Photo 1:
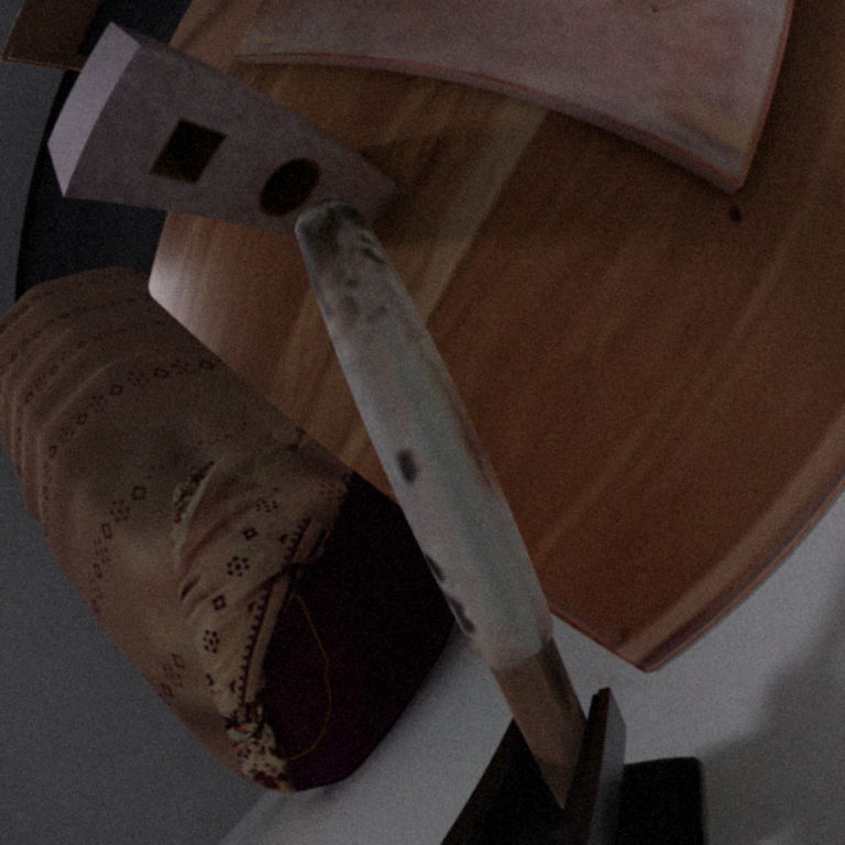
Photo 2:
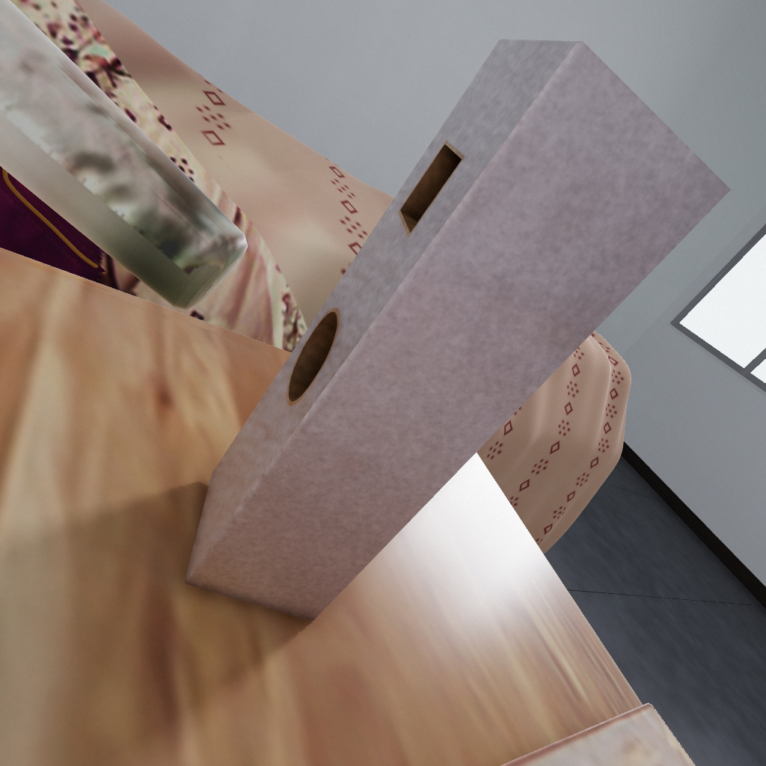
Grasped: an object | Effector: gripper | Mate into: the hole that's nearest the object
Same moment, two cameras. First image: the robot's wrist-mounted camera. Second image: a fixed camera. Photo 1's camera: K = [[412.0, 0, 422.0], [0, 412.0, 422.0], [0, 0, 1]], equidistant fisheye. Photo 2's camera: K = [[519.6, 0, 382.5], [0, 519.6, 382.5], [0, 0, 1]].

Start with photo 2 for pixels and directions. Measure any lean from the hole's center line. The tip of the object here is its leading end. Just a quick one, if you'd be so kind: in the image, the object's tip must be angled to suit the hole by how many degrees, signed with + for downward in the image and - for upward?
-15°
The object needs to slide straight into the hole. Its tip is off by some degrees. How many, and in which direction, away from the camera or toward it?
7 degrees, toward the camera.
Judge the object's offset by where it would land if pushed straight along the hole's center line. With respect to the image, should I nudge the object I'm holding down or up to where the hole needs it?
down
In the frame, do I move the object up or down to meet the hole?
down
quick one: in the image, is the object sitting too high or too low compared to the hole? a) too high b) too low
a
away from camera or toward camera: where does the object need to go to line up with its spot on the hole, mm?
away from camera, 8.0 mm
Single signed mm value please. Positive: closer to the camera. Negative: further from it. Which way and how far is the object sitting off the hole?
8.0
